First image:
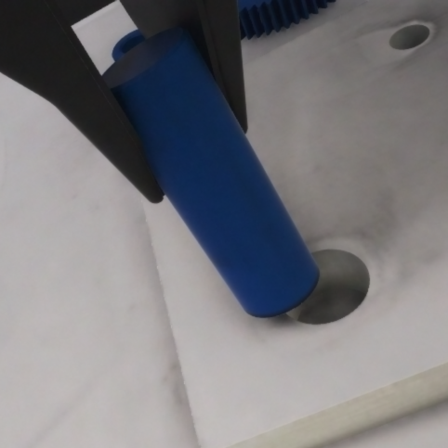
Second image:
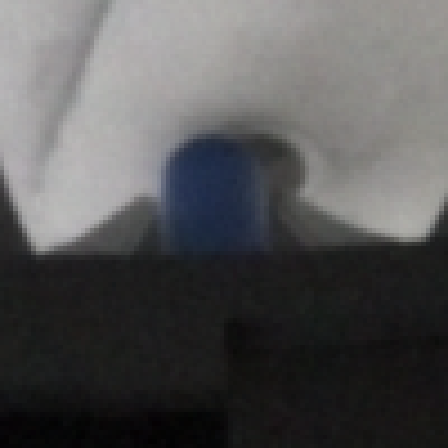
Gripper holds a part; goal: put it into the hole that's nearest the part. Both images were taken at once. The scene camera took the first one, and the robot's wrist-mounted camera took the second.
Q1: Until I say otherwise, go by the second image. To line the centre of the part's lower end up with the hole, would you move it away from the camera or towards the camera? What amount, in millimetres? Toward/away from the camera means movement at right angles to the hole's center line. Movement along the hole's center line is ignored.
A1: Away, 3.0 mm

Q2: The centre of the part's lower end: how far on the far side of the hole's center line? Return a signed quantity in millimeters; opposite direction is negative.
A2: -3.0

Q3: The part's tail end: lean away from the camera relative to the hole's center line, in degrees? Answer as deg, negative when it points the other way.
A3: -14

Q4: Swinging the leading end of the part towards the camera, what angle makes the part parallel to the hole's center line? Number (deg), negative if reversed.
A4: +14

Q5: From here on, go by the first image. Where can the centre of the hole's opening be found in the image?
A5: (322, 285)

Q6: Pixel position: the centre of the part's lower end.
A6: (280, 287)

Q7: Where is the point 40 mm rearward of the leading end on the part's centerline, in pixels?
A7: (170, 110)

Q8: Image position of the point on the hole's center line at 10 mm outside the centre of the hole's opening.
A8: (308, 253)

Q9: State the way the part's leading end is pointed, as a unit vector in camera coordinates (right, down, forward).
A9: [0.51, 0.67, 0.53]

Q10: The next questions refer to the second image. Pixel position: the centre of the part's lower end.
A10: (212, 179)

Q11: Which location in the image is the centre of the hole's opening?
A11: (253, 175)

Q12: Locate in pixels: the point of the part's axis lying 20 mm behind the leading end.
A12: (214, 233)

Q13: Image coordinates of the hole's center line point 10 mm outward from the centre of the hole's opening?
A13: (255, 213)

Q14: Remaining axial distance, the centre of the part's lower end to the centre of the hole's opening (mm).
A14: 4.1 mm

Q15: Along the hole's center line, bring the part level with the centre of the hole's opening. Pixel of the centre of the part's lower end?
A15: (212, 164)

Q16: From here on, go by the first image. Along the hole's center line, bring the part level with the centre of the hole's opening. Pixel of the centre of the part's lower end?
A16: (286, 299)
